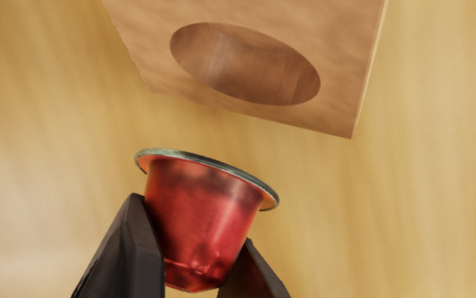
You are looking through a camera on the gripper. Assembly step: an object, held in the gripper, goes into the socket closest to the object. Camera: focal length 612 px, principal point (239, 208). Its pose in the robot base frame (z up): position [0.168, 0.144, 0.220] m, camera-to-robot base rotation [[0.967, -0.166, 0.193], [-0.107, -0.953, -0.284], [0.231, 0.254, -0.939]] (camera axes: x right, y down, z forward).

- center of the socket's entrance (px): (244, 68)
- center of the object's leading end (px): (207, 178)
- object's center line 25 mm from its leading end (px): (176, 276)

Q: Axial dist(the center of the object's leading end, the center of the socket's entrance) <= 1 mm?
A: no
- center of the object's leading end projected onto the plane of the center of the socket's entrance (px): (240, 74)
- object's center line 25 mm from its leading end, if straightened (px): (176, 276)

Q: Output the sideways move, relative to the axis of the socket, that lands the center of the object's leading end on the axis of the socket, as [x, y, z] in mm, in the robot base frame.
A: [0.2, 1.7, 3.8]

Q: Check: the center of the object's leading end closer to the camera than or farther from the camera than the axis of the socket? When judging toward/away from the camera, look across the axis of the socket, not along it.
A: farther

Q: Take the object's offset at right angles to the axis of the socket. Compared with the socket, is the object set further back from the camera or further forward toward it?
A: Further back

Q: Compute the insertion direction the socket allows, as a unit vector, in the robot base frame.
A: [0.47, 0.79, -0.39]

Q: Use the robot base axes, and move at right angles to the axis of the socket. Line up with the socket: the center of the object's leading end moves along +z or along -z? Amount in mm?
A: +z, 4 mm

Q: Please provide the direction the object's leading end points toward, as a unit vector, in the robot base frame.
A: [0.48, 0.79, -0.38]

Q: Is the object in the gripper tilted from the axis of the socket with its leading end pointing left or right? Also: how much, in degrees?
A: 0 degrees
